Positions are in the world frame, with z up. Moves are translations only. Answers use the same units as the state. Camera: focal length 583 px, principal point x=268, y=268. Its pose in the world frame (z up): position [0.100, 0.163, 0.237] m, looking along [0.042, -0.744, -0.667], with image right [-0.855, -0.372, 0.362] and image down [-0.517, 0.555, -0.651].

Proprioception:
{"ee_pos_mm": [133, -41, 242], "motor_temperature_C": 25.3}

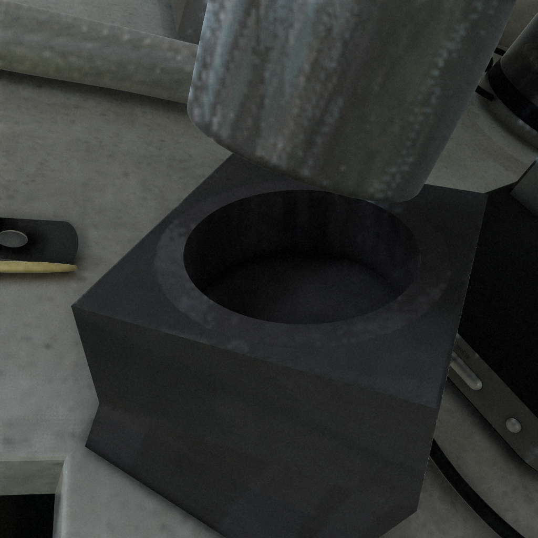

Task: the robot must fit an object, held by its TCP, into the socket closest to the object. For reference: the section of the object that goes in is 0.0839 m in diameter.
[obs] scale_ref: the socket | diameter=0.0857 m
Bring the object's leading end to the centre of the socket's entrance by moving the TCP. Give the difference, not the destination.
[-15, 1, -33]

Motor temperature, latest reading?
25.3 C
